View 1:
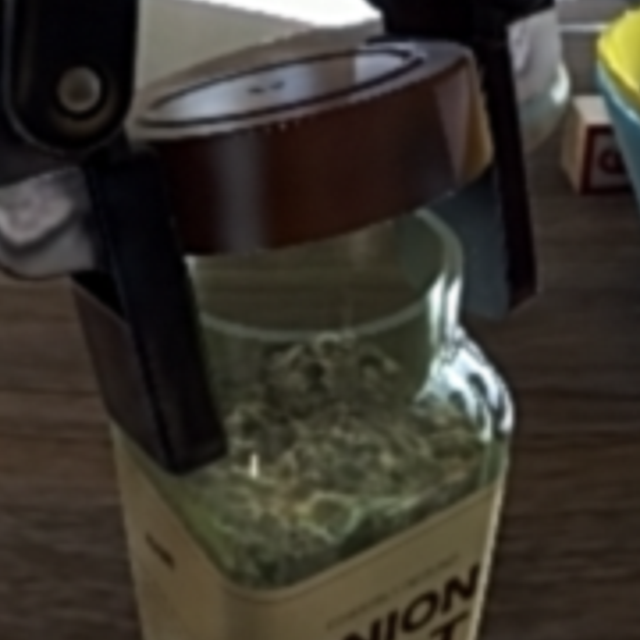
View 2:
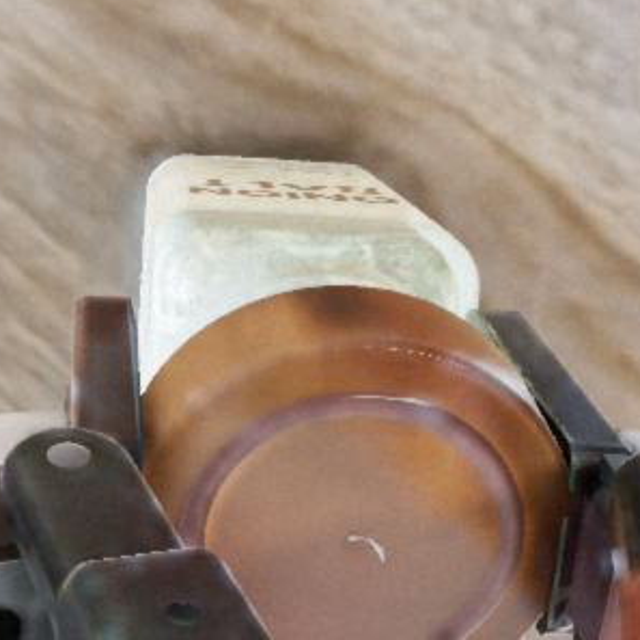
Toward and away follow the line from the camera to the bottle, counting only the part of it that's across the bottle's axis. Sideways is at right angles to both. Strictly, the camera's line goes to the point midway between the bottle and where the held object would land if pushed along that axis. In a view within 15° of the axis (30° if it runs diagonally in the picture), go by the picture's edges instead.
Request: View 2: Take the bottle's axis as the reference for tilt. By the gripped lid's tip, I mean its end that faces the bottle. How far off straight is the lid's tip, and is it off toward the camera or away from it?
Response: 15°, toward the camera
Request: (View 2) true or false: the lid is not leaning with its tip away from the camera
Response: true
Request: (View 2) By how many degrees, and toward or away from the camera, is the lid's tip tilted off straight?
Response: 15 degrees, toward the camera.
